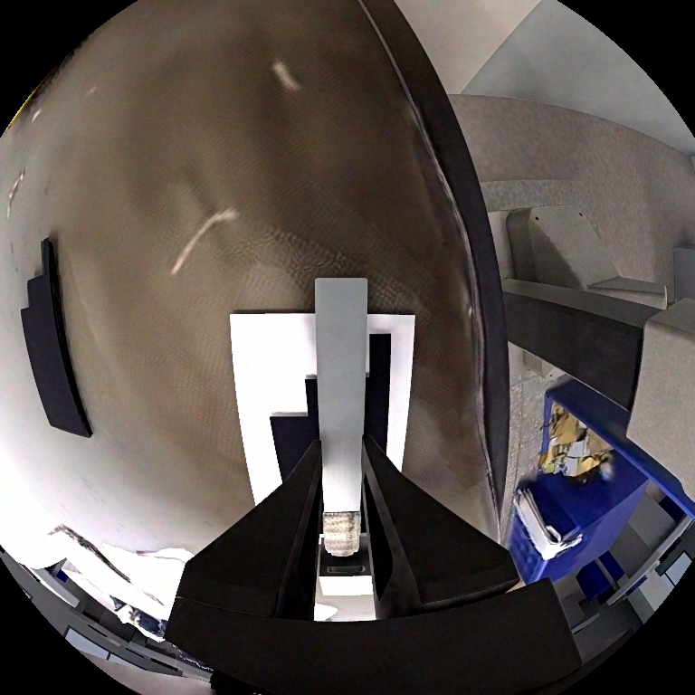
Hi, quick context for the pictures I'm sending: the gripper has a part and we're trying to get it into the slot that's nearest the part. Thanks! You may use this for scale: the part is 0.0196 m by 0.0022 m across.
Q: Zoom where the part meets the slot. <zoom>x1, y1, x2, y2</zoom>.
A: <zoom>280, 470, 400, 590</zoom>
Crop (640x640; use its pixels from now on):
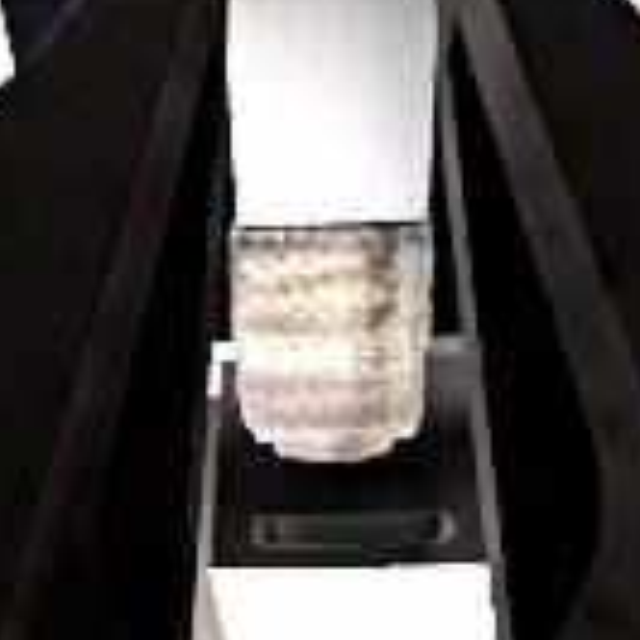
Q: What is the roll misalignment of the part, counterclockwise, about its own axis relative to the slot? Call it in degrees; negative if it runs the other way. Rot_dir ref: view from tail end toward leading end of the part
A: +2
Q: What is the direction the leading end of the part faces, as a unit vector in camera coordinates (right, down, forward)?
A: [-0.01, 0.96, 0.29]
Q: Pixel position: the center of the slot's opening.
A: [353, 530]
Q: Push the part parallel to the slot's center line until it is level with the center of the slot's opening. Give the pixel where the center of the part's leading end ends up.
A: [338, 518]
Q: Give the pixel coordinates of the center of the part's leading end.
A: [333, 454]
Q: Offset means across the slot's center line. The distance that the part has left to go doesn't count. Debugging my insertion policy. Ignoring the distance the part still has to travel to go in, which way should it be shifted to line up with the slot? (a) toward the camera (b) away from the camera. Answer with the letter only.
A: a
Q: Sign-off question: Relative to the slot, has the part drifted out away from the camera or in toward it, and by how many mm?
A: Out away from the camera, 1.8 mm
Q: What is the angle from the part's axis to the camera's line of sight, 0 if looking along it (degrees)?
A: 31
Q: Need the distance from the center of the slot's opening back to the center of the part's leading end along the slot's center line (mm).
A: 16.3
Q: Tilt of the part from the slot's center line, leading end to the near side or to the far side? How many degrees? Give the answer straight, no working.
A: 0°
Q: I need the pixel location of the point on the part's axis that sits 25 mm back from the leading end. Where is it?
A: [332, 333]
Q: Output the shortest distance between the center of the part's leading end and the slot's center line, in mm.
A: 2.4
